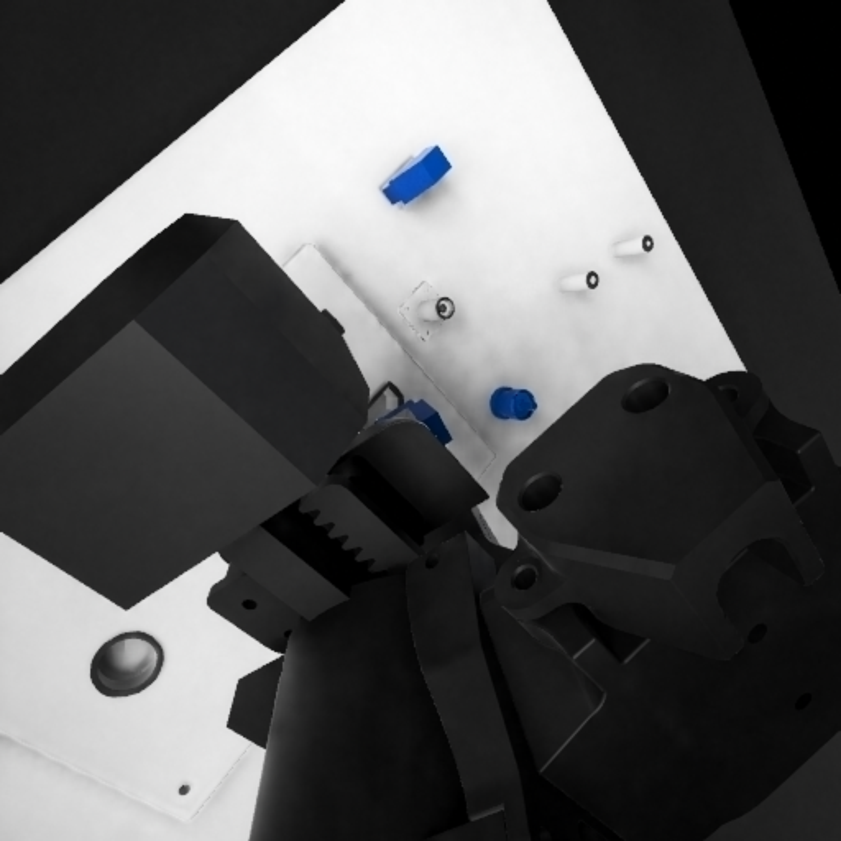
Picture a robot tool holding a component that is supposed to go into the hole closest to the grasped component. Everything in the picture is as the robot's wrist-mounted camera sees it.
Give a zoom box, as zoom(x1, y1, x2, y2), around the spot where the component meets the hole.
zoom(320, 310, 490, 480)
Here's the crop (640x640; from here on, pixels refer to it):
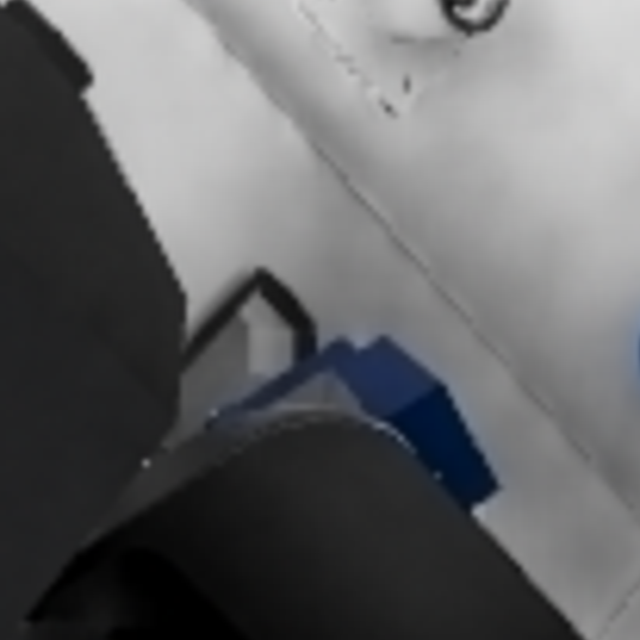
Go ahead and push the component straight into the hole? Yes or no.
No. Swing the component's tail end 14° toward the top of the picture and 7° further from the camera, pivoting on its leading end. Move the component 1 mm toward the top of the picture and 4 mm nearer to the camera. Then slide it straight in.
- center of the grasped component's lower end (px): (291, 412)
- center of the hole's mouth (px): (231, 388)
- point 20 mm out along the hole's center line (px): (325, 405)
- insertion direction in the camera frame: [-0.49, -0.09, 0.87]
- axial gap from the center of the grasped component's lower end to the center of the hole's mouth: 6 mm
